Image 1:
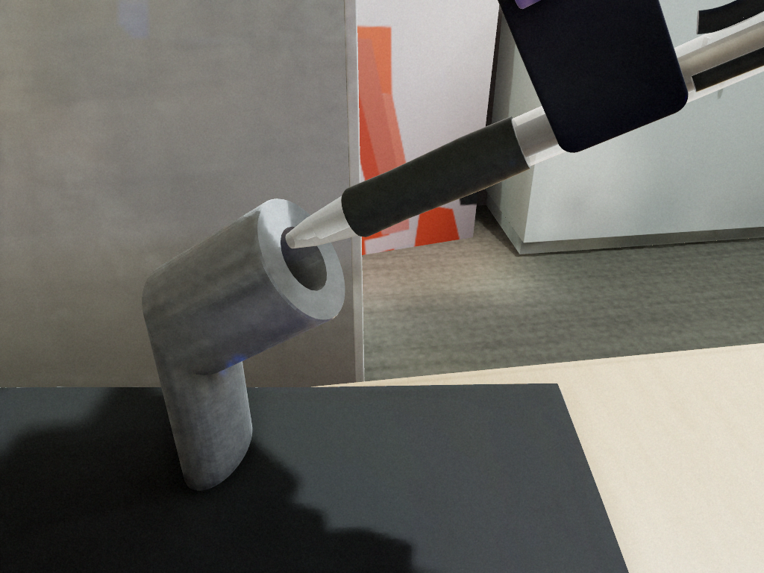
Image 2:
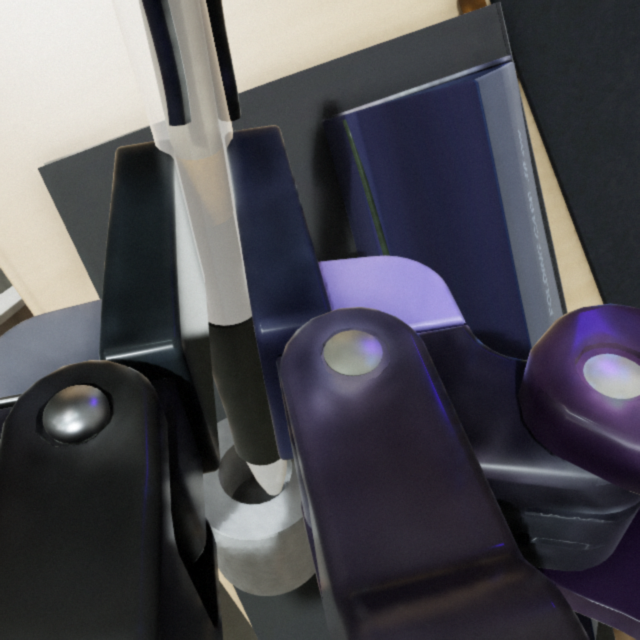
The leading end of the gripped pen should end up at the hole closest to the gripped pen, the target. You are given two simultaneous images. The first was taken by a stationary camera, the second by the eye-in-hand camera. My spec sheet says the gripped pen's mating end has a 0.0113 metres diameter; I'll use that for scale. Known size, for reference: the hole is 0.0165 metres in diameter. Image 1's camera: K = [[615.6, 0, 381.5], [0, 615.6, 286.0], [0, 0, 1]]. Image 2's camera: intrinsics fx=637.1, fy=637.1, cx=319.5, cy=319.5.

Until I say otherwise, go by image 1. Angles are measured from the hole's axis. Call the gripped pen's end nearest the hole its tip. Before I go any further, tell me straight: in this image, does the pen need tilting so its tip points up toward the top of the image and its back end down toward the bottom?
No
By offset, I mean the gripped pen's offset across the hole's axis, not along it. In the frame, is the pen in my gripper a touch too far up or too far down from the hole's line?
up
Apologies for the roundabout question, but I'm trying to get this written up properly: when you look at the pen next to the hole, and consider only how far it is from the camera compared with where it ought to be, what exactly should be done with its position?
Move it farther from the camera
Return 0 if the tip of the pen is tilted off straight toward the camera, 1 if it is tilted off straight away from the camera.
0
